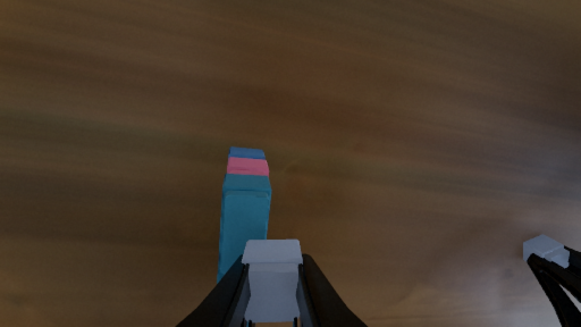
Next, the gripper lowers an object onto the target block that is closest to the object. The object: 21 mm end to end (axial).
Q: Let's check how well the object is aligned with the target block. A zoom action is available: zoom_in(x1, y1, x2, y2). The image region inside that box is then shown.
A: zoom_in(180, 107, 400, 327)
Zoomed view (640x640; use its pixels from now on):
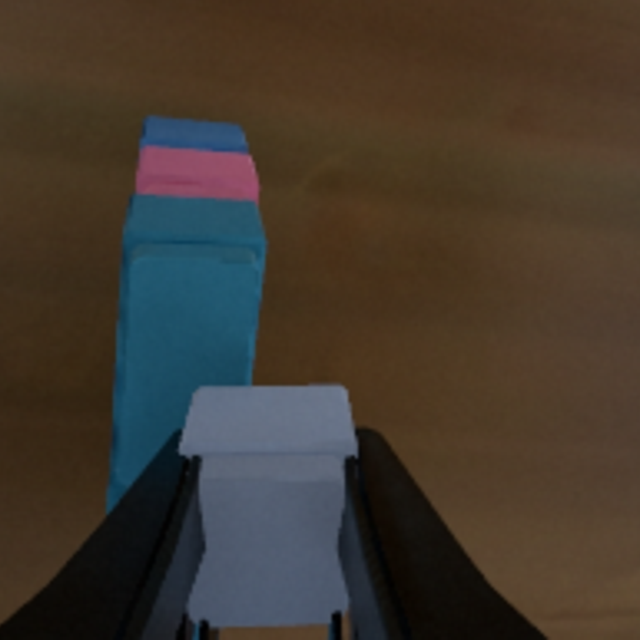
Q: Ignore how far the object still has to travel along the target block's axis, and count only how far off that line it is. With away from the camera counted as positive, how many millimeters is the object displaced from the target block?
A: 6.7 mm
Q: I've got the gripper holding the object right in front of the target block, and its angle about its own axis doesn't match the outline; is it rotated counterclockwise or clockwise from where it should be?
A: It's rotated 6° counterclockwise from where it should be.
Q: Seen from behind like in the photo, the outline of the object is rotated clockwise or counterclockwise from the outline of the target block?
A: counterclockwise
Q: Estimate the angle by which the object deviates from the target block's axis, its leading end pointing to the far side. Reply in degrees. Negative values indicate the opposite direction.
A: 11
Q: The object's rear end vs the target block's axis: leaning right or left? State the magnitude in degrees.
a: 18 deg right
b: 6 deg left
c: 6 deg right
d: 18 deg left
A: b
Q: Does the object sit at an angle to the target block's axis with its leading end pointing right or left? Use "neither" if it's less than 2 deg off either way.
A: Right
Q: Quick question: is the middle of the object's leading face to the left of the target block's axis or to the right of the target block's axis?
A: Right
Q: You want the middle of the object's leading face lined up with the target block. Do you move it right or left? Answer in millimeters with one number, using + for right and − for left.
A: -10.4
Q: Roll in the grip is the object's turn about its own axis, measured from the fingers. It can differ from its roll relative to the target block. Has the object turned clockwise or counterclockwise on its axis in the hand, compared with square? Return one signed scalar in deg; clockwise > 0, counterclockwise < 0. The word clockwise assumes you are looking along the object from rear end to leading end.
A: -1
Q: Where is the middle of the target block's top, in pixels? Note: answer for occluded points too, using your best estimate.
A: (186, 379)
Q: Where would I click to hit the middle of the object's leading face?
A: (270, 456)
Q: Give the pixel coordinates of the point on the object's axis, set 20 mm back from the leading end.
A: (267, 550)
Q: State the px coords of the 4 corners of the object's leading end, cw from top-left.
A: (193, 386), (346, 384), (345, 524), (196, 527)
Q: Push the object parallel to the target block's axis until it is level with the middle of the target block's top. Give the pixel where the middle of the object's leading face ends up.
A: (263, 409)
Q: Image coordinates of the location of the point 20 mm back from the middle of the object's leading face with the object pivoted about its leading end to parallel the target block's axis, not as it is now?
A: (290, 577)
